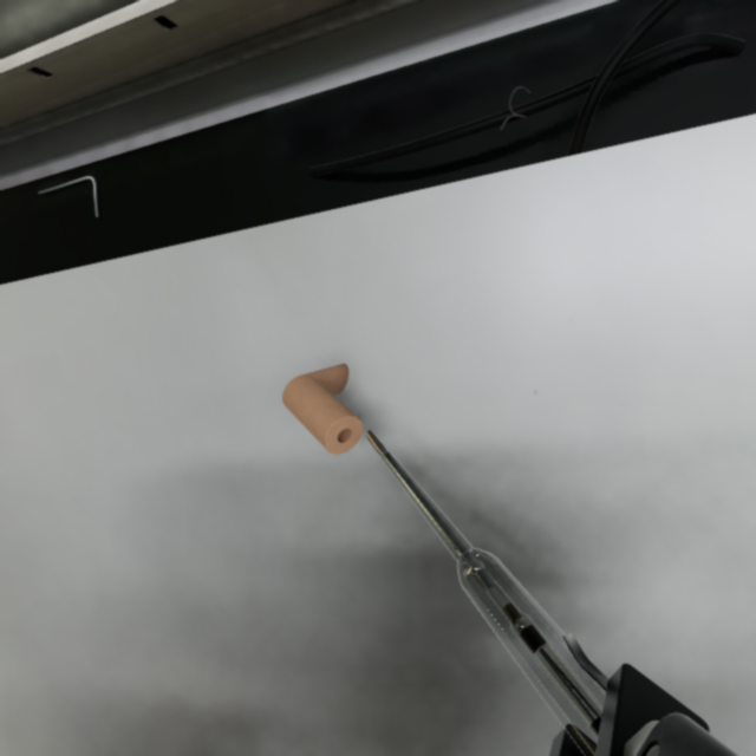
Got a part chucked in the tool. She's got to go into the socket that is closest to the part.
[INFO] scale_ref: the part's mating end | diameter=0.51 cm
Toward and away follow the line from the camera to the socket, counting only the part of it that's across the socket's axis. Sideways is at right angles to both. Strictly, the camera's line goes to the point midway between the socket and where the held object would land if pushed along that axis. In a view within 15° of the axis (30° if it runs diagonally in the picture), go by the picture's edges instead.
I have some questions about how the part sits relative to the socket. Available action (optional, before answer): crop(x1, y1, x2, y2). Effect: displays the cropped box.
crop(310, 400, 430, 520)
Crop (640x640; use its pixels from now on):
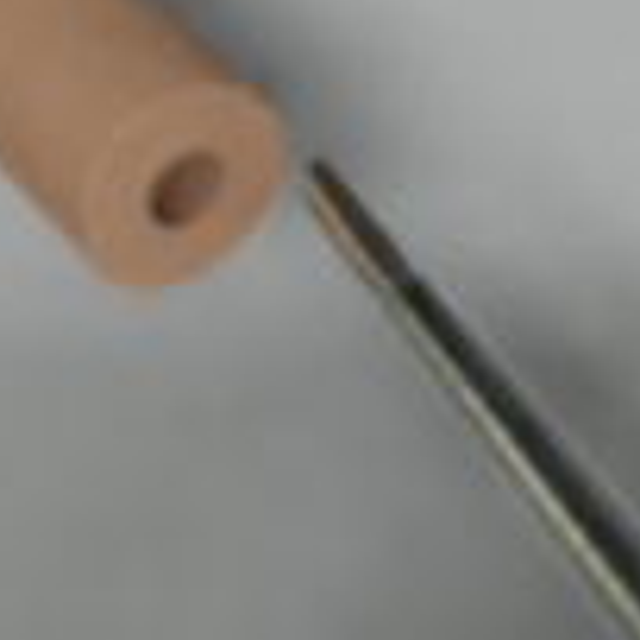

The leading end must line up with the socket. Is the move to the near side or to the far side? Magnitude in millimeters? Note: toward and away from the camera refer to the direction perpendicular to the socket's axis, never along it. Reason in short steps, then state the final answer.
Leading end at (307, 172), socket at (186, 189)
Gap along the axis ≈ 2.5 mm
Pushed straight in, it lands at (288, 154)
Its miss has a component of 50.7 px to the far side
Scale that way ≈ 9.34 px/mm
Offset = 50.7 / 9.34 = 5.4 mm
Final answer: Near side, 5.4 mm

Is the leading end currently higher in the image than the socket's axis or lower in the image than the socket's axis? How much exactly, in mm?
Higher, 6.8 mm

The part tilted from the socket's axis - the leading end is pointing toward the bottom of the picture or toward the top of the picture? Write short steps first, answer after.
Leading end at (307, 172)
30 mm back along its center line: (541, 465)
If it were straight, that would be at (570, 416)
The difference has a component of 54.4 px toward the bottom of the picture
At about 15.65 px/mm, that's 54.4 / 15.65 = 3.5 mm
Its tail end leans asin(3.5 / 30) = 7° that way, so its leading end points toward the top of the picture
Final answer: Up
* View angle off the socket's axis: 48°
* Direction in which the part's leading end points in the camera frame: [-0.52, -0.56, 0.65]
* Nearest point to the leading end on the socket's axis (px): (205, 208)
